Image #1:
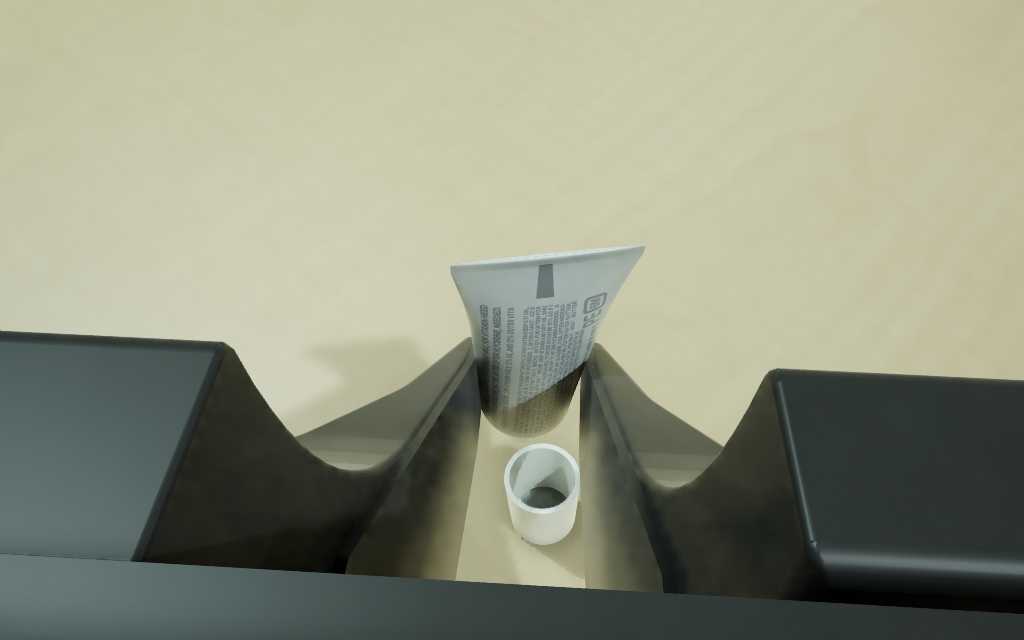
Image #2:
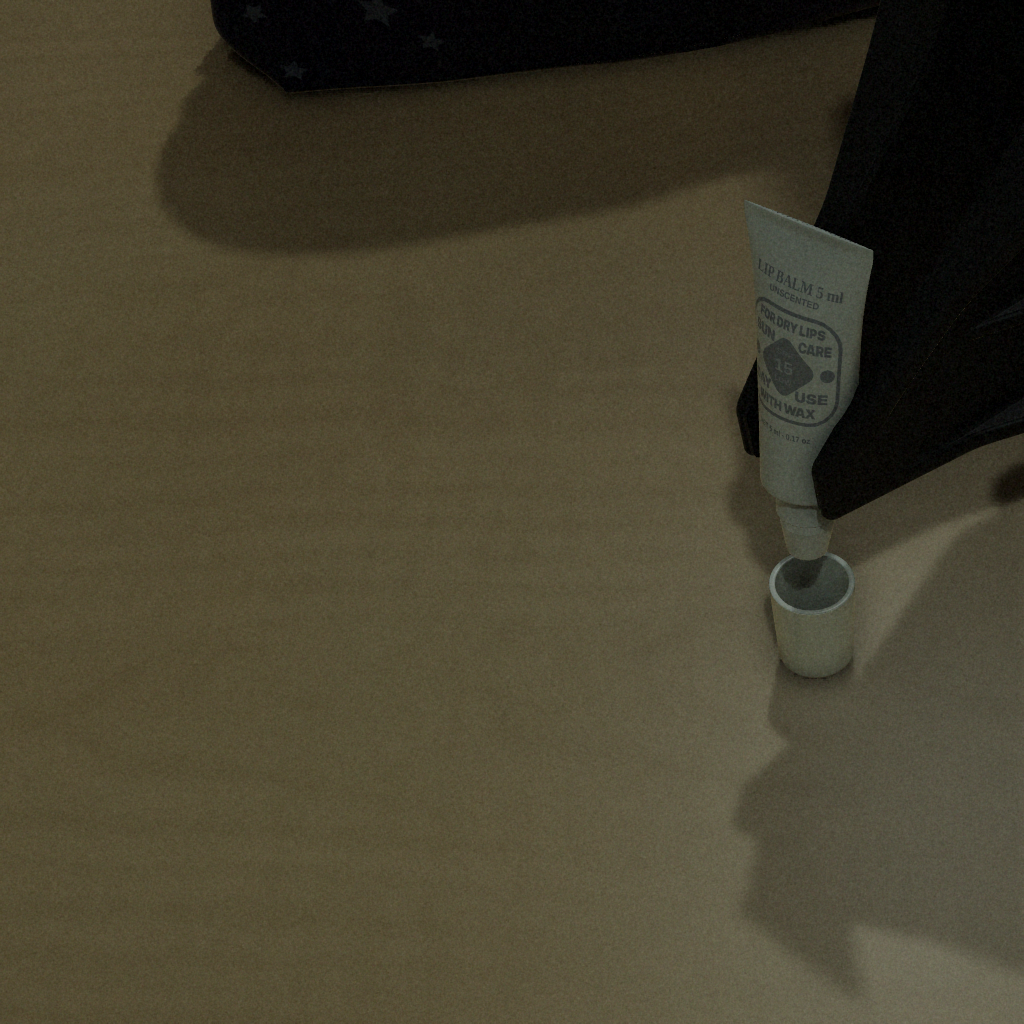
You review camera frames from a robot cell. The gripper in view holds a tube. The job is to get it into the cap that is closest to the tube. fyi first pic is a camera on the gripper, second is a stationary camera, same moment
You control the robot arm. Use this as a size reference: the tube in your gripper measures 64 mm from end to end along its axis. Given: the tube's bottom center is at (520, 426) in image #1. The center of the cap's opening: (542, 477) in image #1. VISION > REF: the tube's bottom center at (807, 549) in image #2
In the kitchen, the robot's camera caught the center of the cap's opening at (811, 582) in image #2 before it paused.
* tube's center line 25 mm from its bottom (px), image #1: (528, 374)
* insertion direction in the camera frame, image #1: [0.03, 0.56, 0.83]
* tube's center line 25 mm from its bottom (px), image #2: (807, 431)
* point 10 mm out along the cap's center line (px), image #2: (808, 544)
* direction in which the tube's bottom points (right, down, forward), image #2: [0.08, 0.78, 0.62]
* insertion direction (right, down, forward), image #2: [0.15, 0.68, 0.72]
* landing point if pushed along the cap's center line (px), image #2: (811, 605)
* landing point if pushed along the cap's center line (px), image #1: (521, 460)
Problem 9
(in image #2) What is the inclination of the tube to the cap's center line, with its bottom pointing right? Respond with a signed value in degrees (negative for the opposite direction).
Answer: -4
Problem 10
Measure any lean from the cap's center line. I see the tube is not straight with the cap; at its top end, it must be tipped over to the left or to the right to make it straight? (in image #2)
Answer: It must be tipped to the left.
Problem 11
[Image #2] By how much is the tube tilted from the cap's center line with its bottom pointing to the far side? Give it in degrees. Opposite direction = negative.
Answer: -8
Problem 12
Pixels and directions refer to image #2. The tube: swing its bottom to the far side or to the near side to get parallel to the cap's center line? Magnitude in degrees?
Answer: 8° to the far side
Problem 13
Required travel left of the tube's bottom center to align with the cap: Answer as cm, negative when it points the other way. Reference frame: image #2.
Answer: -0.04
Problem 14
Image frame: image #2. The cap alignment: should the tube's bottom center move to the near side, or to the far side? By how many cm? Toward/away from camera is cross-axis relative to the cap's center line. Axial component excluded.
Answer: 0.55 cm to the far side
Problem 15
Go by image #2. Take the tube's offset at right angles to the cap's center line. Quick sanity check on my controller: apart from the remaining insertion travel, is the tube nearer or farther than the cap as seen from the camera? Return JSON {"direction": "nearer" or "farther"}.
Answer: {"direction": "nearer"}
